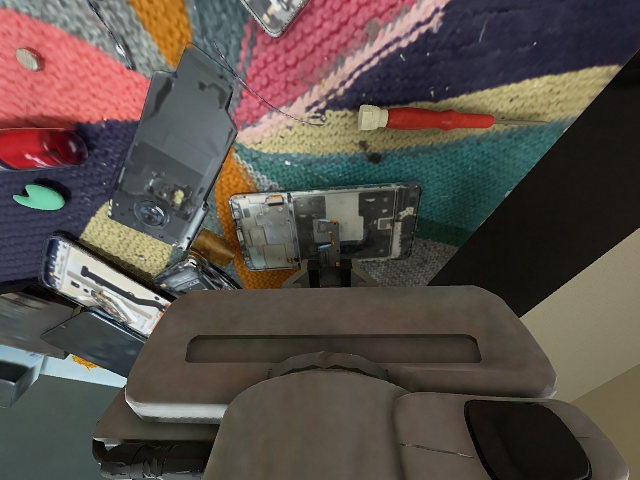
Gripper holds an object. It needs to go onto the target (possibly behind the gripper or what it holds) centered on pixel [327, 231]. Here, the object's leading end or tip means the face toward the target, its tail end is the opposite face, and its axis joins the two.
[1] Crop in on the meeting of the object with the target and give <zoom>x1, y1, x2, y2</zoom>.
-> <zoom>160, 50, 520, 410</zoom>
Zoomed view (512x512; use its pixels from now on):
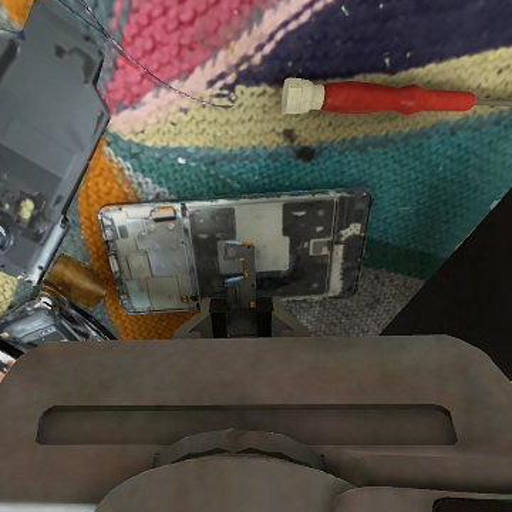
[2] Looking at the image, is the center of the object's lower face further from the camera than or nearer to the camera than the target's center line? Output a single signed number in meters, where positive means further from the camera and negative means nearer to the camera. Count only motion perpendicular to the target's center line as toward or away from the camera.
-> +0.0128
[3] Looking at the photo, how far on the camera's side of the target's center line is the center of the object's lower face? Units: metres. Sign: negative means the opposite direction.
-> -0.0128
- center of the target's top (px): (237, 257)
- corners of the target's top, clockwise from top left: (93, 205), (376, 188), (357, 301), (123, 315)
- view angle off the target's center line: 30 deg
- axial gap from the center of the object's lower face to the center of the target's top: 0.0180 m
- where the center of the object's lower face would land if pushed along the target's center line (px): (239, 275)
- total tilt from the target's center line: 3 deg
